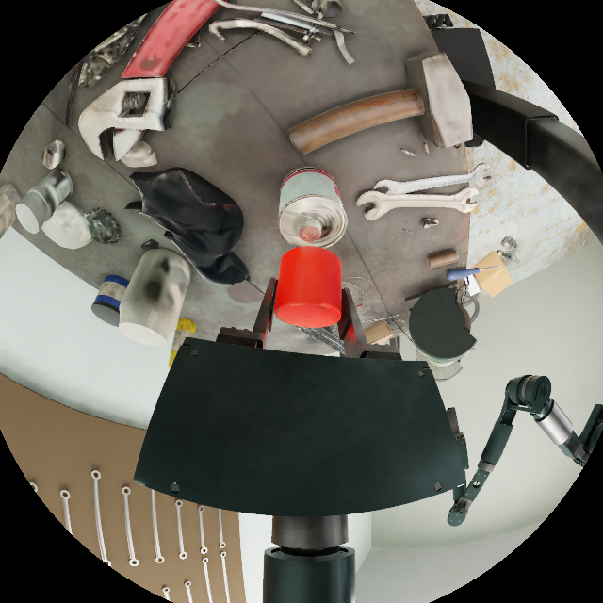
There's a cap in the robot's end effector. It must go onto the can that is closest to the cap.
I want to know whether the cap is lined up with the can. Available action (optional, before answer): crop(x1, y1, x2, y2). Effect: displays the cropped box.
crop(260, 200, 400, 340)
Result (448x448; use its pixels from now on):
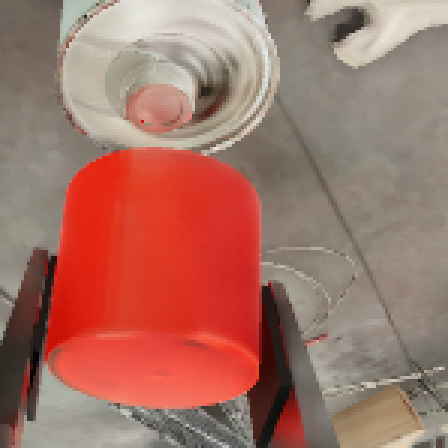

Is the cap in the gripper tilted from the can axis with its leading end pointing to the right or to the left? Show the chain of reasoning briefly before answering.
Leading end at (162, 209)
50 mm back along its center line: (151, 370)
If it were straight, that would be at (172, 358)
The difference has a component of 21.9 px to the left
At about 3.96 px/mm, that's 21.9 / 3.96 = 5.5 mm
Its tail end leans asin(5.5 / 50) = 6° that way, so its leading end points to the right
=> Right

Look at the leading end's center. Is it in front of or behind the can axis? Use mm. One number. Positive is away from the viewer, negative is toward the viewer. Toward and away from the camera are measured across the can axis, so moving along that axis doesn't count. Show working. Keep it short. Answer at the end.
Leading end at (162, 209), can at (159, 109)
Gap along the axis ≈ 30.6 mm
Pushed straight on, it lands at (157, 139)
Its miss has a component of 29.5 px away from the viewer
Scale that way ≈ 2.41 px/mm
Offset = 29.5 / 2.41 = 12.2 mm
=> 12.2

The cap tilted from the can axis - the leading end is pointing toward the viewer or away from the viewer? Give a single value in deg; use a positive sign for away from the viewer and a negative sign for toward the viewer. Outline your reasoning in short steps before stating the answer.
Leading end at (162, 209)
50 mm back along its center line: (151, 370)
If it were straight, that would be at (172, 358)
The difference has a component of 13.5 px away from the viewer
At about 2.0 px/mm, that's 13.5 / 2.0 = 6.8 mm
Its tail end leans asin(6.8 / 50) = 8° that way, so its leading end points toward the viewer
=> -8
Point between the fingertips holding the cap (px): (153, 301)
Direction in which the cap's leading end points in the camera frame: [0.08, -0.90, 0.43]
